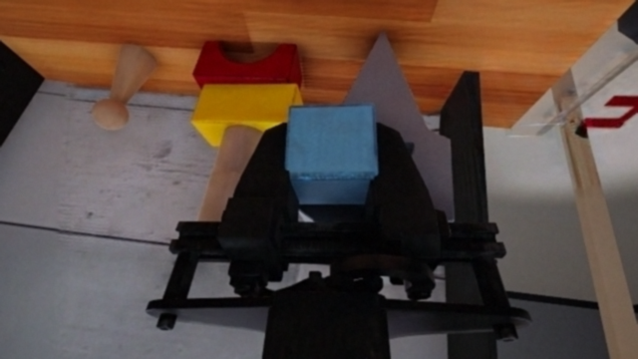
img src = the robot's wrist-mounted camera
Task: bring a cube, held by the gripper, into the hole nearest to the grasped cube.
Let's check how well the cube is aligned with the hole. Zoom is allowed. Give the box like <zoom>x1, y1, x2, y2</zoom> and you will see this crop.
<zoom>180, 0, 470, 290</zoom>
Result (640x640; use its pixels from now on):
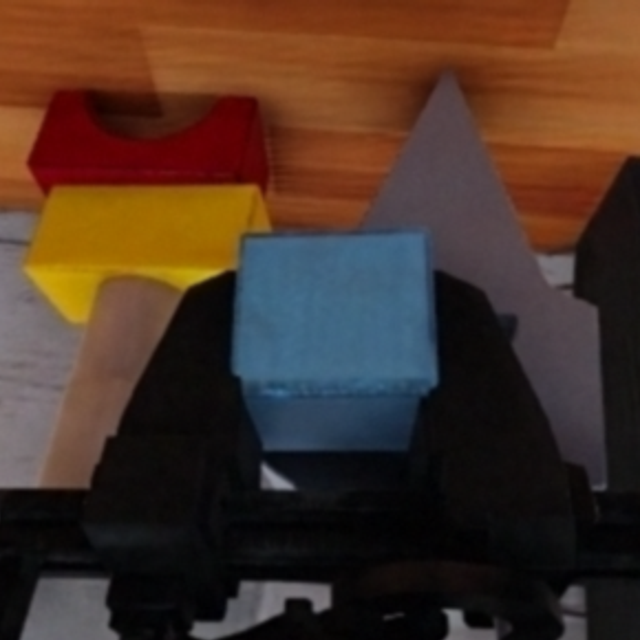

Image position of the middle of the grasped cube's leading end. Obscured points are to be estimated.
(338, 380)

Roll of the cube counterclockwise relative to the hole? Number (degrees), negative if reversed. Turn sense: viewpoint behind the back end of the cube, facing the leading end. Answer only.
6

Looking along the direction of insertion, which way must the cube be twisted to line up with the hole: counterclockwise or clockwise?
clockwise

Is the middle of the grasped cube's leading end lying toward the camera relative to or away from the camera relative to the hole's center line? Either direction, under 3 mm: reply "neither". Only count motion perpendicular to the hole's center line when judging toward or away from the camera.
neither

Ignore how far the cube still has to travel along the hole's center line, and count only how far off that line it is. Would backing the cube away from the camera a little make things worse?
No

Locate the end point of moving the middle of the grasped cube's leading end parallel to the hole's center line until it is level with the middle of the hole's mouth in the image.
(343, 398)

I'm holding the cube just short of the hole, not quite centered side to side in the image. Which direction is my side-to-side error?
Leftward.

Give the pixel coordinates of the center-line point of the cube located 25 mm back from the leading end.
(333, 319)

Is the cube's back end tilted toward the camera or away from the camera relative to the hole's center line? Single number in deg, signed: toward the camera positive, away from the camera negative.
4

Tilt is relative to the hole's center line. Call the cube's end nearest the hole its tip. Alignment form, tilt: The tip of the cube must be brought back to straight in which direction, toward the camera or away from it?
The tip must be brought back 4° toward the camera.

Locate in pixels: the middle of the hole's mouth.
(428, 382)

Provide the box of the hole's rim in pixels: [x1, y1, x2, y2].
[333, 310, 517, 465]

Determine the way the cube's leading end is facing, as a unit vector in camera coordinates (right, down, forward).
[0.08, 0.37, 0.93]

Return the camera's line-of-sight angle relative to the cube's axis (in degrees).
23°
